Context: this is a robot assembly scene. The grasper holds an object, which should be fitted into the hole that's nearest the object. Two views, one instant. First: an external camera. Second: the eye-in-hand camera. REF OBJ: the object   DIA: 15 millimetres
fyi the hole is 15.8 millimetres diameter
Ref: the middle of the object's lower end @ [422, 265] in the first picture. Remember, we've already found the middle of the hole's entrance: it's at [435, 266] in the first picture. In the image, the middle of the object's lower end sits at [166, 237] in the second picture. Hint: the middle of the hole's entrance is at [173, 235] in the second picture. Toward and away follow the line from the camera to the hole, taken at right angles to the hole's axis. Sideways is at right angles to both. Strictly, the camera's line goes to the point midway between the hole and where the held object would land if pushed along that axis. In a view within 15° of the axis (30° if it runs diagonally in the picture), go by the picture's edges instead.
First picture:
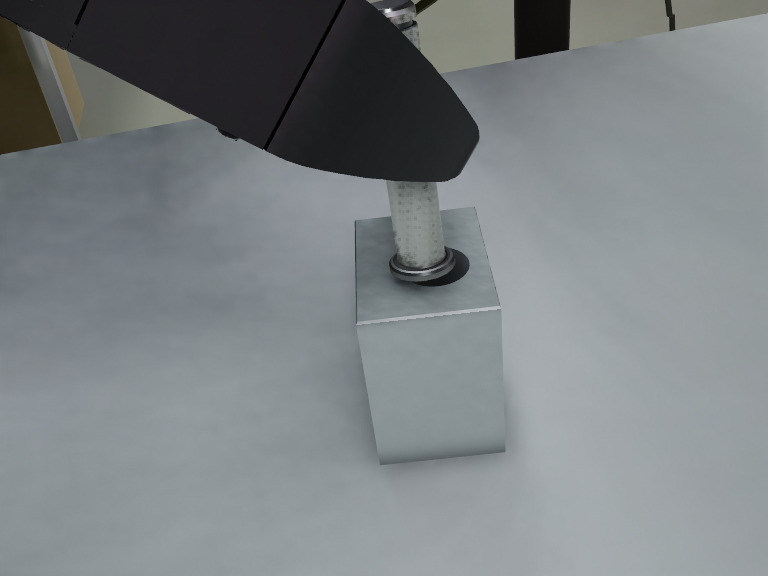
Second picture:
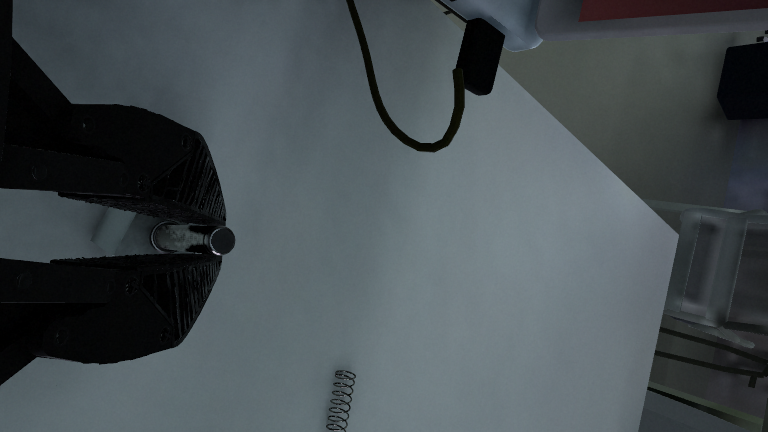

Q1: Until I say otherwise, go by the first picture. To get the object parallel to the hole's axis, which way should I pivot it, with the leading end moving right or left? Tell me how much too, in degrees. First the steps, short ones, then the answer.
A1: Leading end at [422, 265]
50 mm back along its center line: [392, 43]
If it were straight, that would be at [401, 50]
The difference has a component of 8.2 px left
At about 5.19 px/mm, that's 8.2 / 5.19 = 1.6 mm
Its tail end leans asin(1.6 / 50) = 2° that way, so its leading end points right
So: 2° left
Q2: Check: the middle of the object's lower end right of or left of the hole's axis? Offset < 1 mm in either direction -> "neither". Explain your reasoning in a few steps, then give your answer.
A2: Leading end at [422, 265], hole at [435, 266]
Gap along the axis ≈ 1.8 mm
Pushed straight in, it lands at [423, 272]
Its miss has a component of 12.3 px left
Scale that way ≈ 4.37 px/mm
Offset = 12.3 / 4.37 = 2.8 mm
So: Left
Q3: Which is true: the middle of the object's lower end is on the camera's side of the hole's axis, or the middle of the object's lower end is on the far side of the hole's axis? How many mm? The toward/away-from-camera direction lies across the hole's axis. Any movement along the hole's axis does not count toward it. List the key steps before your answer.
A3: The first picture: leading end at [422, 265], hole at [435, 266]
The second picture: leading end at [166, 237], hole at [173, 235]
Let g be the gap along the axis, d the offset away from the first picture's camera, and s the offset to the right in the first picture
s ≈ -2.8 mm
In the first picture it looks 0.3 mm out along the axis: 0.82 g + 0.57 d + 0.01 s = 0.3
In the second picture it looks 1.8 mm across the axis (down is positive): -1.0 d + 0.07 s = 1.8
Solving: g = 1.8 mm, d = -2.0 mm
So: 2.0 mm to the camera's side
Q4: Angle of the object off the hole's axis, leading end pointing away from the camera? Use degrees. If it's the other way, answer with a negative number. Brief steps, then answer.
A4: Leading end at [422, 265]
50 mm back along its center line: [392, 43]
If it were straight, that would be at [401, 50]
The difference has a component of 9.6 px away from the camera
At about 1.8 px/mm, that's 9.6 / 1.8 = 5.3 mm
Its tail end leans asin(5.3 / 50) = 6° that way, so its leading end points towards the camera
So: -6
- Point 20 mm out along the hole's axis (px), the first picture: [428, 190]
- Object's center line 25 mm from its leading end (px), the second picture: [187, 238]
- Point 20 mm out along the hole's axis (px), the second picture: [189, 241]
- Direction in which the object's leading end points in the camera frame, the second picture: [-0.69, 0.01, 0.73]
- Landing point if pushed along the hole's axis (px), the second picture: [165, 236]
